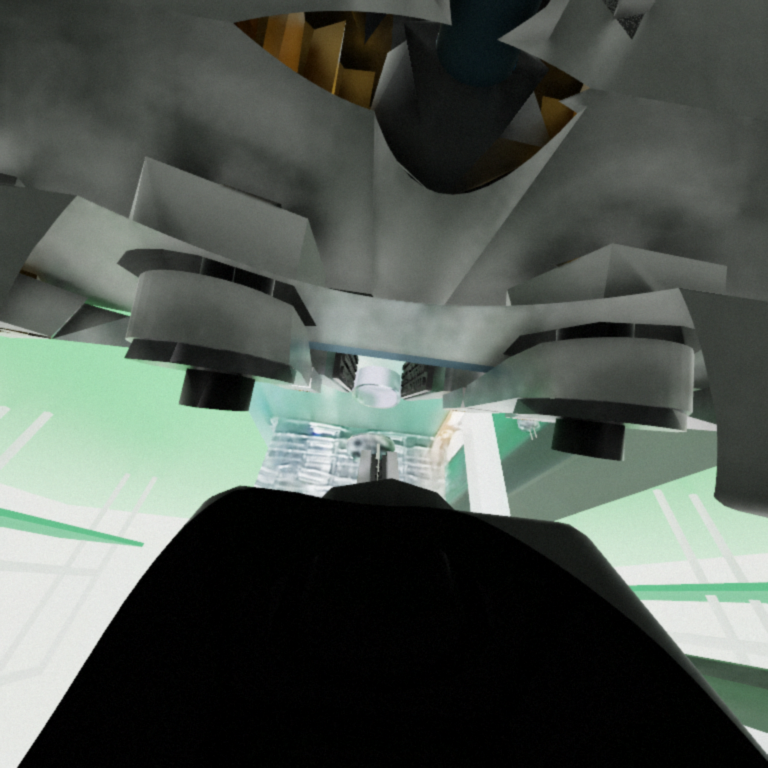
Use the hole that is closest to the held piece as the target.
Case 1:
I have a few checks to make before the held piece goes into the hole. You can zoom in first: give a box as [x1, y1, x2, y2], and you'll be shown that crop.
[320, 380, 430, 490]
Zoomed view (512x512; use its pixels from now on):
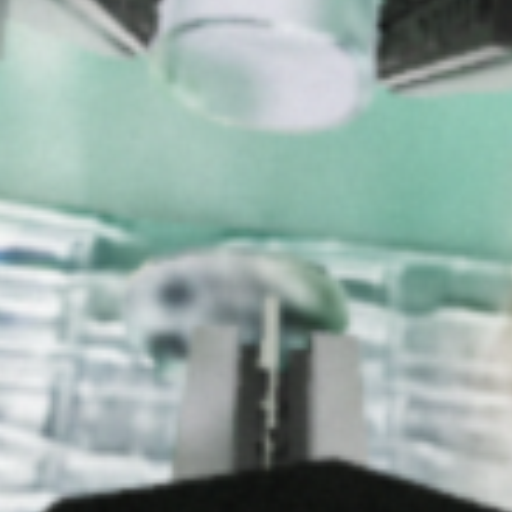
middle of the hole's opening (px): (262, 77)
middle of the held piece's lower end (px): (235, 310)
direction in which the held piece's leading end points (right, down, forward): [0.00, -0.62, 0.79]
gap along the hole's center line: 29 mm
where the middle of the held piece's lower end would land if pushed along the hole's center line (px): (262, 86)
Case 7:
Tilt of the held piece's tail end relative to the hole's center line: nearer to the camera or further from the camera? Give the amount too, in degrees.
15 deg nearer
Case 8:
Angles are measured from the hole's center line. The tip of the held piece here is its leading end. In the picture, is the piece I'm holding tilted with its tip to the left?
Yes
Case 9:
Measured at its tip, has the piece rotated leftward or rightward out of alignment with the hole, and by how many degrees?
Leftward, 3°
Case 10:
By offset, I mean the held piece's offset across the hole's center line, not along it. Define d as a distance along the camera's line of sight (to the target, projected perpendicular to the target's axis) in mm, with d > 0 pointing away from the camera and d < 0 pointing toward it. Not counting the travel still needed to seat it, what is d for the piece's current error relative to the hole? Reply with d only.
2
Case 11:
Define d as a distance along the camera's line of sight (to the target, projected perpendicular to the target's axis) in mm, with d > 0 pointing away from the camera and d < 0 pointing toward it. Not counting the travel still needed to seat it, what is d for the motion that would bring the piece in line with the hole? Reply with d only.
-2
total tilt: 15 deg
